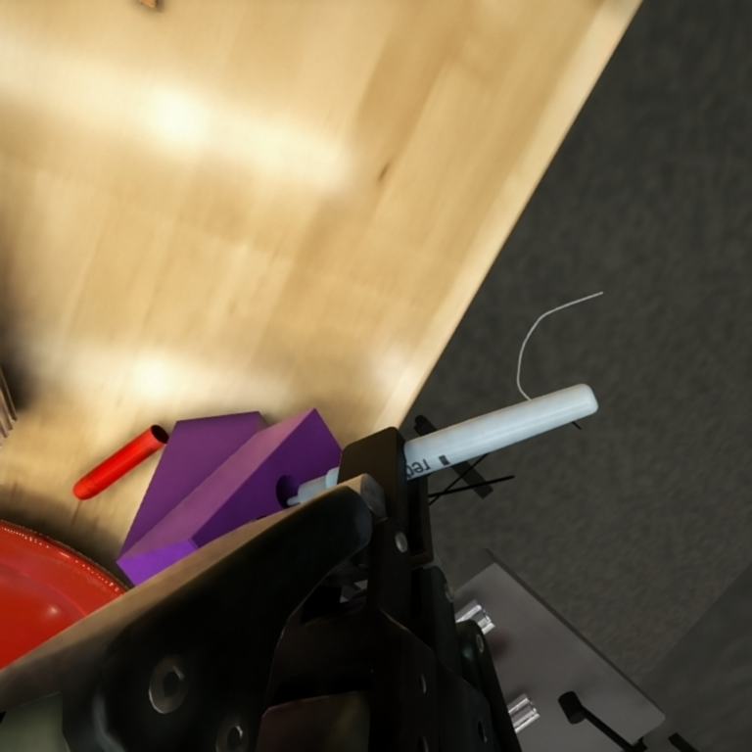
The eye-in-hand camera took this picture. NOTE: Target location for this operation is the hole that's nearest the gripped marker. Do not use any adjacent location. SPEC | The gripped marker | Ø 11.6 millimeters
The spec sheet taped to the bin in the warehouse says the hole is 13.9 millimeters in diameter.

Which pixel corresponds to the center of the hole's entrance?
(289, 492)

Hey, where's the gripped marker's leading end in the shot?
(287, 502)

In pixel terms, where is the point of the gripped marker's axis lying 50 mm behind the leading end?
(403, 462)

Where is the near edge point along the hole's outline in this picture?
(276, 496)

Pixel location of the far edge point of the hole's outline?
(301, 488)

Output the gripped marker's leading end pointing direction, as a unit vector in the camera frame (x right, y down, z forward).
[-0.83, 0.38, 0.40]

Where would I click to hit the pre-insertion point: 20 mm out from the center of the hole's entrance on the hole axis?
(329, 479)

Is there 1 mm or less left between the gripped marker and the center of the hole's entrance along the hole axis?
Yes

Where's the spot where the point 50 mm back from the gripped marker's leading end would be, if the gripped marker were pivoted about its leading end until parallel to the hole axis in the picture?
(400, 467)

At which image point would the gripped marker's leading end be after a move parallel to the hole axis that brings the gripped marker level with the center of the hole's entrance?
(287, 502)

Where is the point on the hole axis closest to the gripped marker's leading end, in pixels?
(290, 492)

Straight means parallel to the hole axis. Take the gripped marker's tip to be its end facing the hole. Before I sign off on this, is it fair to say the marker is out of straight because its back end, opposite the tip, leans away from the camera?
Yes

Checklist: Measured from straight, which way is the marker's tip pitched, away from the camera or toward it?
The tip is pitched 3.7° toward the camera.

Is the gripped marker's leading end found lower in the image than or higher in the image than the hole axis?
Lower

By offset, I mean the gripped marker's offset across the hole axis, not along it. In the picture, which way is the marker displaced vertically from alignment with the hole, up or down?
Down

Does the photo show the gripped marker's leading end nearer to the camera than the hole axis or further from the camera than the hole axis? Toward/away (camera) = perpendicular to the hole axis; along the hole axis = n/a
Nearer

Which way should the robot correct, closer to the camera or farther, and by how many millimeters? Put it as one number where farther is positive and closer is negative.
+2.4 mm

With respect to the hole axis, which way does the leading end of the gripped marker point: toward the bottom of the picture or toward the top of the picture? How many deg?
Down, 1.3 degrees
